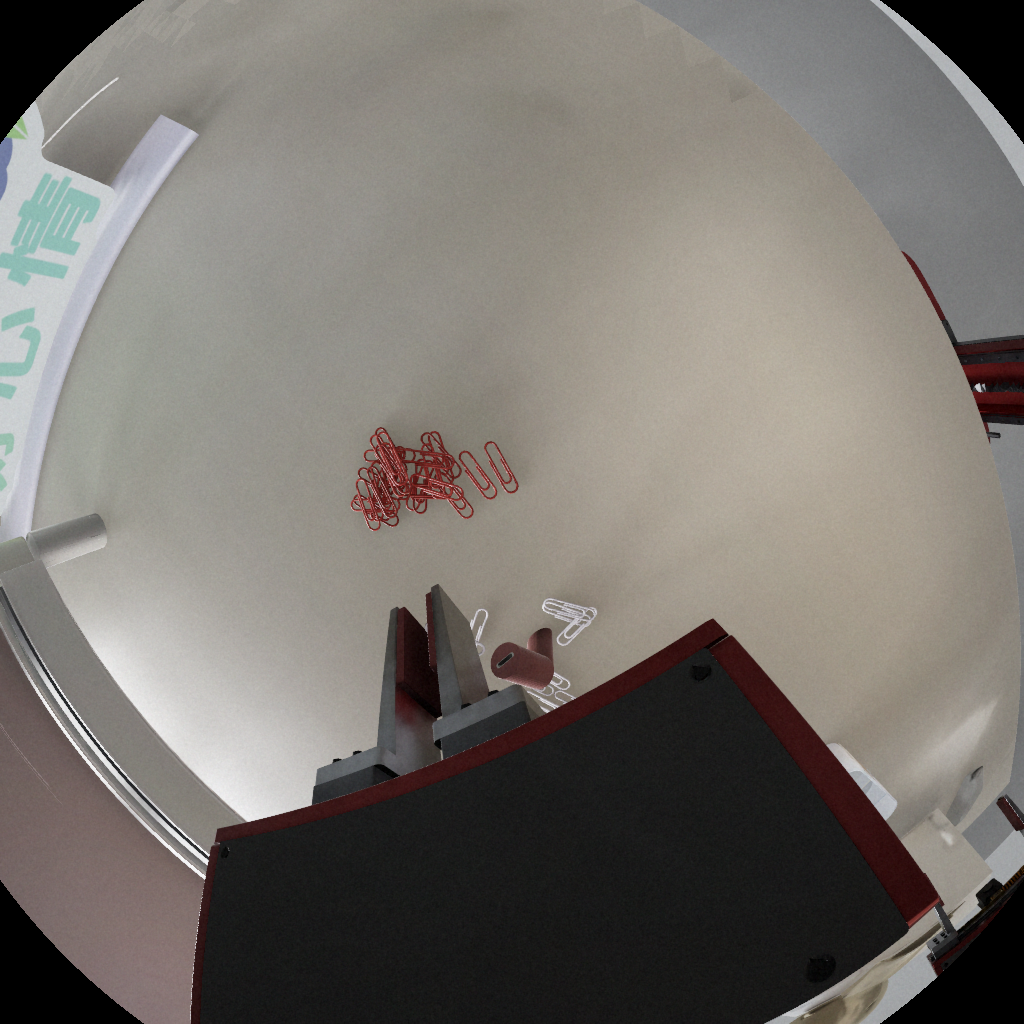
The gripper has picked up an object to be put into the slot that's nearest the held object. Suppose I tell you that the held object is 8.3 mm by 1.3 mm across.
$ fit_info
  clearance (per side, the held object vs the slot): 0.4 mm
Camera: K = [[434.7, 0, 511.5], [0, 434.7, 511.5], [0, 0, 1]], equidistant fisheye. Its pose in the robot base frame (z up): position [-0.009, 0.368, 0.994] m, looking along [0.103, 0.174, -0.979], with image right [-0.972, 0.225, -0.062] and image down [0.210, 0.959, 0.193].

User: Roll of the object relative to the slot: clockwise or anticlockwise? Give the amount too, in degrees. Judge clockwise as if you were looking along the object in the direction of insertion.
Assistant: Anticlockwise, 2.5°
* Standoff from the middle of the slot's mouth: 14.3 mm

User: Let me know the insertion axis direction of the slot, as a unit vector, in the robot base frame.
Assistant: [-0.44, 0.70, -0.56]

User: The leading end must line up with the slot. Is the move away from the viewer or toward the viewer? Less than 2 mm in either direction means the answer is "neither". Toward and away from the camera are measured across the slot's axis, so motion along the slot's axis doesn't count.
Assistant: neither

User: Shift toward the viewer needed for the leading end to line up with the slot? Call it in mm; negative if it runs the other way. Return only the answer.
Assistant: +0.1
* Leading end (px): (483, 653)
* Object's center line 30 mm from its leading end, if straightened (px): (433, 633)

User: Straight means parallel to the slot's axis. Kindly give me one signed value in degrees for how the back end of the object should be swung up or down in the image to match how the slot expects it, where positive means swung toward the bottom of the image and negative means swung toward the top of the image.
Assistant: +3.5°
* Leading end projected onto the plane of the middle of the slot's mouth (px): (504, 660)
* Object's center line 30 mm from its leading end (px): (425, 624)
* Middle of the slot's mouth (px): (505, 660)

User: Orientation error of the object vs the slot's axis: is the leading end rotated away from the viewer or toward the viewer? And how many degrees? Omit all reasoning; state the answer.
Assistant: Toward, 16.6°

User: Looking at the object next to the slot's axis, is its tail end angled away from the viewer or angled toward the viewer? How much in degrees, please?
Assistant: Away, 16.6°
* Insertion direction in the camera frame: [0.62, 0.47, 0.63]
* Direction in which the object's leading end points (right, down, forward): [0.77, 0.51, 0.38]

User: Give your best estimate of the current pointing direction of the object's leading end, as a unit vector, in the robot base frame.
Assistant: [-0.60, 0.73, -0.32]
